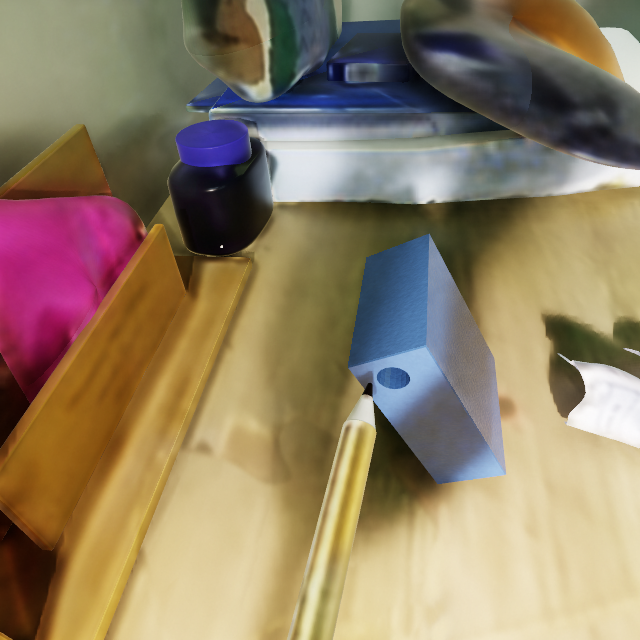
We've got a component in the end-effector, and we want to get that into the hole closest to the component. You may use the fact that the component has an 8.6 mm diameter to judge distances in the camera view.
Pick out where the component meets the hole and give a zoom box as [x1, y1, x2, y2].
[280, 300, 470, 490]
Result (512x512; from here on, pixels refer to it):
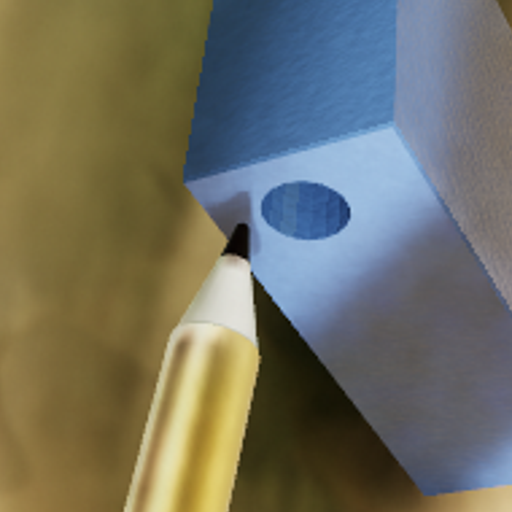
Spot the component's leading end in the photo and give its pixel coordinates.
(243, 223)
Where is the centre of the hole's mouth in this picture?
(305, 211)
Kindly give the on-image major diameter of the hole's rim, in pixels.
91
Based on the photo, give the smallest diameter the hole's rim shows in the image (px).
58
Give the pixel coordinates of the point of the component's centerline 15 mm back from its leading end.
(213, 353)
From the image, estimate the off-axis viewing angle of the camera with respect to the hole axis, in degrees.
50
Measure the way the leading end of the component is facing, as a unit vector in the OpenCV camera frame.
[0.25, -0.73, 0.64]
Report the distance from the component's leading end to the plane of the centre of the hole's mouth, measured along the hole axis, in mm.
6.7
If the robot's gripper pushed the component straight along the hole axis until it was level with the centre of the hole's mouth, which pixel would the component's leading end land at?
(250, 172)
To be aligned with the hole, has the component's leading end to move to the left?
No
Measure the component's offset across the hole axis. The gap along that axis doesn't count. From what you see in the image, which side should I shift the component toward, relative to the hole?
The right
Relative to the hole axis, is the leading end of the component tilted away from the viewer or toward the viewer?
Toward
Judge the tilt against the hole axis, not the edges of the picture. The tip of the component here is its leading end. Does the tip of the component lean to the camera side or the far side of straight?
It leans to the camera side, by 5°.
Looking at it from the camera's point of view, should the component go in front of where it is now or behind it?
behind
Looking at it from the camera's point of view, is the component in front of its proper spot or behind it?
front
